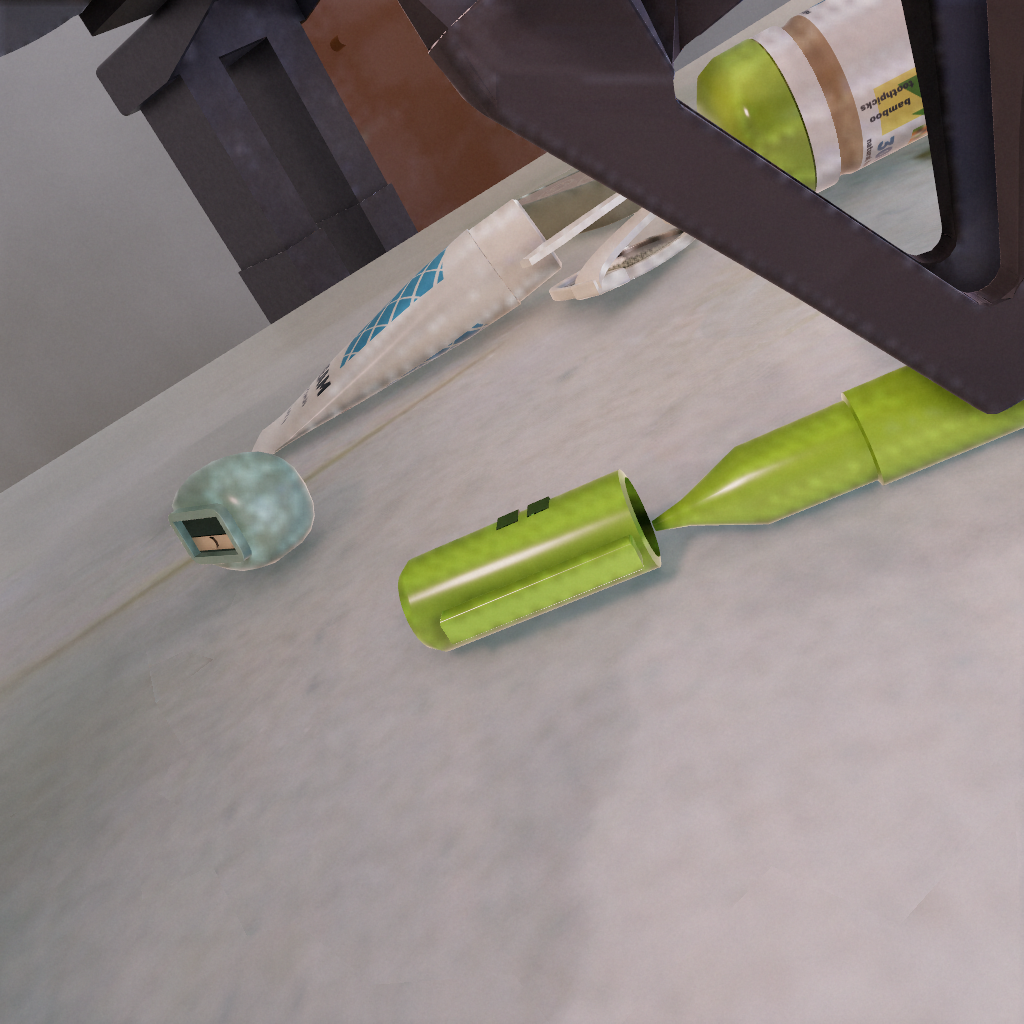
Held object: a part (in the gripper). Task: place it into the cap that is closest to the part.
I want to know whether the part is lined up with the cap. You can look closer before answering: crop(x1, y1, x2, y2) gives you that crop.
crop(580, 420, 850, 690)
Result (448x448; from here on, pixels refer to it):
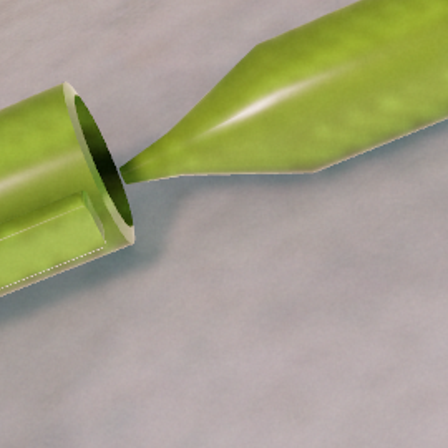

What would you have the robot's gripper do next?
It's lined up and straight, so guide it straight in.

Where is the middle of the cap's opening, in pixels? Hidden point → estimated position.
(103, 160)

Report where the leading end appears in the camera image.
(122, 176)

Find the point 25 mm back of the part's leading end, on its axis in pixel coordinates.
(398, 61)

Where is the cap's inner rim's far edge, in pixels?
(111, 157)

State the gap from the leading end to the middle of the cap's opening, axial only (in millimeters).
0.9 mm

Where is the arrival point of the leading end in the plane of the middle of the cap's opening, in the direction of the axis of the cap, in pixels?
(113, 180)

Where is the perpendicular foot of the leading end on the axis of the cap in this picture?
(113, 156)
